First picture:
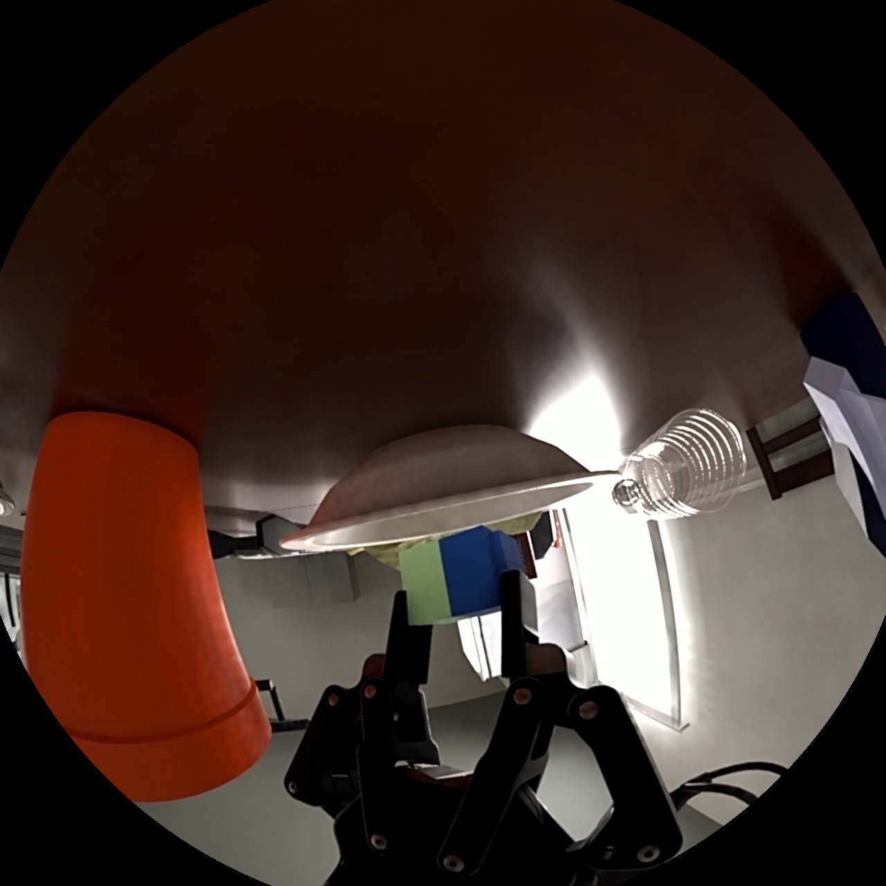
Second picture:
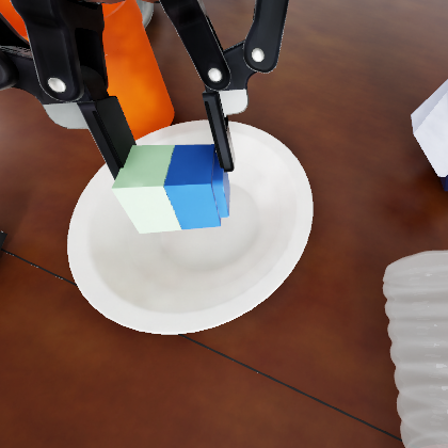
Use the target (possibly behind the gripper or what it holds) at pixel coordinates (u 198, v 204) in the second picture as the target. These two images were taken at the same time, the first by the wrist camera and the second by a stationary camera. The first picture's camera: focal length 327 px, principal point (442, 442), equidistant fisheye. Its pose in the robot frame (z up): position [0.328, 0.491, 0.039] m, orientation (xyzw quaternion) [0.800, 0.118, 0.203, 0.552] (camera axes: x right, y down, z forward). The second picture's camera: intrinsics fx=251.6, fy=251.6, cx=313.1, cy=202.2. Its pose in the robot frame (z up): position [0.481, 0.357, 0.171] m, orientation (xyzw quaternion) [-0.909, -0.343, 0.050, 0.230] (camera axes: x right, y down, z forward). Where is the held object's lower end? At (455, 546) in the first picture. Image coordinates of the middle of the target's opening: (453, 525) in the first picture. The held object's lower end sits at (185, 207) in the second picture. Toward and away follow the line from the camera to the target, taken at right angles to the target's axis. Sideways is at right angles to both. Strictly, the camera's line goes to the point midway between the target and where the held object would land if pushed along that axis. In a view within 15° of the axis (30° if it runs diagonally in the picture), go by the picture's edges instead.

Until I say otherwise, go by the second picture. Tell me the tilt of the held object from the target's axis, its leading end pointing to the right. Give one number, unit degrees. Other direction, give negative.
-14

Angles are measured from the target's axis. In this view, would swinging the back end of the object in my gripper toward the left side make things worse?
No

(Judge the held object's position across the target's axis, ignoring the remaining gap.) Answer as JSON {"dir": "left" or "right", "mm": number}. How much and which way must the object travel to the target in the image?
{"dir": "right", "mm": 6.4}

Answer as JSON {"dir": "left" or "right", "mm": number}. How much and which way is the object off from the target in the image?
{"dir": "left", "mm": 6.4}

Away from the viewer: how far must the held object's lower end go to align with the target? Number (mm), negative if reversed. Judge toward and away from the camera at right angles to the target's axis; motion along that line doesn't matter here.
3.0

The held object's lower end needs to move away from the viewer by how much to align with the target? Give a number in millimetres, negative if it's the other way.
3.0

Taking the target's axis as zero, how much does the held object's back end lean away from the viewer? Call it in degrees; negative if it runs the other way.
10

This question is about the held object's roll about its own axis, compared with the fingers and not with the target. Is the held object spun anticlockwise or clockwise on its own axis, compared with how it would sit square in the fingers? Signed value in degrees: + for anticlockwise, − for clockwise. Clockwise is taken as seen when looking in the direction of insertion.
-2
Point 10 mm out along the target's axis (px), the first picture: (458, 548)
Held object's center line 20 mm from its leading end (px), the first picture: (464, 590)
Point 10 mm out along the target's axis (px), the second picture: (192, 196)
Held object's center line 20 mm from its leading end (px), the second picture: (175, 181)
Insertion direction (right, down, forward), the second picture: [-0.07, 0.45, 0.89]
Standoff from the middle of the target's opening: 8.9 mm
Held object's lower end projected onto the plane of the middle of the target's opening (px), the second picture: (191, 214)
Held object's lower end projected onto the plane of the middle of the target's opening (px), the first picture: (451, 526)
